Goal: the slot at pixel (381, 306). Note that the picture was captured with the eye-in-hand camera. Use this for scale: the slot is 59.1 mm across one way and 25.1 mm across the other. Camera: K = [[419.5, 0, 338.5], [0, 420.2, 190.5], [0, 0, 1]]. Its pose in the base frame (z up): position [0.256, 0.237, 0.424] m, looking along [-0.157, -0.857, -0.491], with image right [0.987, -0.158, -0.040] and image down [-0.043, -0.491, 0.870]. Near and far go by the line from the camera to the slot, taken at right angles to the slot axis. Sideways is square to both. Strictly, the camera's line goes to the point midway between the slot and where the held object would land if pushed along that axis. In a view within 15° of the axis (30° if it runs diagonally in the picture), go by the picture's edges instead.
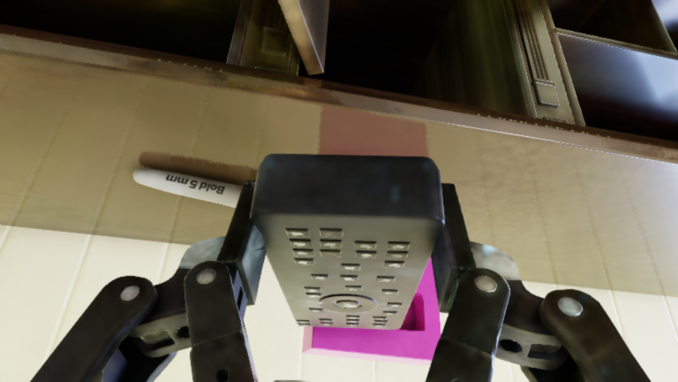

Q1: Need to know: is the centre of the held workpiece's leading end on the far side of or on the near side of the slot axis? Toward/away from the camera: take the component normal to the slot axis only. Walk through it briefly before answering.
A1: Leading end at [349, 308], slot at [381, 306]
Gap along the axis ≈ 10.2 mm
Pushed straight in, it lands at [343, 312]
Its miss has a component of 36.8 px to the near side
Scale that way ≈ 1.49 px/mm
Offset = 36.8 / 1.49 = 24.7 mm
Answer: near side

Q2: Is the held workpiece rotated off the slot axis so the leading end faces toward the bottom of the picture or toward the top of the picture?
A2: down

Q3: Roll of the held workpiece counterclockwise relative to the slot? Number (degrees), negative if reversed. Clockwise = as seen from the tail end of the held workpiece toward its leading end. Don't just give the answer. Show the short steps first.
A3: Across its leading end, its midline runs from [302, 307] to [396, 310]
Matched to the slot, that would run from [302, 307] to [396, 310]
So it's rolled about 0°
Answer: 0

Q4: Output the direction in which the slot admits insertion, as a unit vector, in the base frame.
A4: [-0.47, -0.88, 0.00]

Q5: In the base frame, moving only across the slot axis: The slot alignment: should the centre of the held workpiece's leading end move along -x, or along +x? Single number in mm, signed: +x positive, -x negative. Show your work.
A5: Move toward the bottom of the picture ≈ 8.4 mm, along [0.49, -0.26, 0.83]
Move to the far side ≈ 24.6 mm, along [0.73, -0.39, -0.55]
x: 8.4 × 0.49 + 24.6 × 0.73 = 22.1 mm
Answer: 22.1

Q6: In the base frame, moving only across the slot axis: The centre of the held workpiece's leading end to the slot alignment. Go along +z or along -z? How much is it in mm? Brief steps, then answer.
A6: Move toward the bottom of the picture ≈ 8.4 mm, along [0.49, -0.26, 0.83]
Move to the far side ≈ 24.6 mm, along [0.73, -0.39, -0.55]
z: 8.4 × 0.83 + 24.6 × -0.55 = -6.6 mm
Answer: 6.6 mm -z

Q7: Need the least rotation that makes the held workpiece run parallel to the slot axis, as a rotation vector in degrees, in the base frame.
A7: [2, -1, -20]

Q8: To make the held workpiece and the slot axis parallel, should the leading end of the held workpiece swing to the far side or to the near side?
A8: near side

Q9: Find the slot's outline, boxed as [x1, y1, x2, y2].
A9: [335, 279, 425, 332]

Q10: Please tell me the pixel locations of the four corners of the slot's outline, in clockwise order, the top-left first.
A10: [337, 279], [423, 292], [425, 332], [335, 321]

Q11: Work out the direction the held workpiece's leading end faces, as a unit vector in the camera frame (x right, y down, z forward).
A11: [0.02, 0.52, 0.85]

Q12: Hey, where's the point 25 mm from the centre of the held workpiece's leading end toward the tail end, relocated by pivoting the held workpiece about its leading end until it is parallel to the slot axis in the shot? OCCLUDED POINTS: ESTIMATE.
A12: [365, 298]
